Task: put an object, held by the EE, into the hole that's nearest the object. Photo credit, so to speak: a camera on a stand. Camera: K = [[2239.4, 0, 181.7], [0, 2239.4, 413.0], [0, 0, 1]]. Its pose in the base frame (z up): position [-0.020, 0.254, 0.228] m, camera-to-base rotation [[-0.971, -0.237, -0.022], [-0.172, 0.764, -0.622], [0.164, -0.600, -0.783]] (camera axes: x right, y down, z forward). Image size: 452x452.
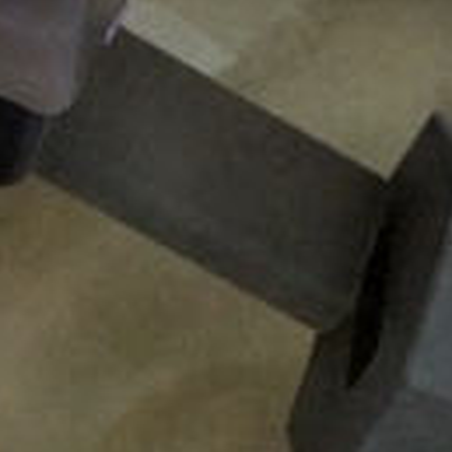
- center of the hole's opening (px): [370, 306]
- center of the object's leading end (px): [361, 259]
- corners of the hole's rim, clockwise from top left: [395, 216], [377, 352], [344, 399], [363, 264]
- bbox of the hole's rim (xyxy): [344, 216, 395, 399]
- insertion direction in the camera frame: [0.92, 0.35, 0.18]
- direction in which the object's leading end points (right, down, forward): [0.86, 0.47, 0.20]
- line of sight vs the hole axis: 76 degrees
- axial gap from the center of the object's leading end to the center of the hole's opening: 1.8 mm
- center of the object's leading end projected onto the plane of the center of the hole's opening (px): [377, 266]
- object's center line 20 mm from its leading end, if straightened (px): [179, 188]

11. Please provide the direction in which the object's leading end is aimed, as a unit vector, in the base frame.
[-0.95, 0.08, -0.30]

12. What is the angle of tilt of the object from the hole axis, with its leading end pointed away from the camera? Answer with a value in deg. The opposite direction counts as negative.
+1

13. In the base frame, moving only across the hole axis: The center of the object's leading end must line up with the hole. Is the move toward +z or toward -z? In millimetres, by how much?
0.2 mm -z

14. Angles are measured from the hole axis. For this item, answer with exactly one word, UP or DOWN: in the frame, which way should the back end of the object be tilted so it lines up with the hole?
DOWN

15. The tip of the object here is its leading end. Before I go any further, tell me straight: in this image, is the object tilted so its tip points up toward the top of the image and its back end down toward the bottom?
No

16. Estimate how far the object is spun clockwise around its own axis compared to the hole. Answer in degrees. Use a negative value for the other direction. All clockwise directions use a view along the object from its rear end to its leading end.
+7

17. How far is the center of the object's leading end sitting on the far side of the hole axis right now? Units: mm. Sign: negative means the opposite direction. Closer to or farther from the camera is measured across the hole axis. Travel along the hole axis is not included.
+3.6

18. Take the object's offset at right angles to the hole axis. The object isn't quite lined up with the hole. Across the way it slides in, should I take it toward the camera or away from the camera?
toward

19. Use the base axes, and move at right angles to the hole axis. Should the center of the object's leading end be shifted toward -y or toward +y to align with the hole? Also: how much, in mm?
5.4 mm +y

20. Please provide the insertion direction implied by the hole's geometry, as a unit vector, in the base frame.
[-0.98, -0.01, -0.20]

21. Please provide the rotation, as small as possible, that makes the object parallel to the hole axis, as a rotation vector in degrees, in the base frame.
[-1, 6, 5]
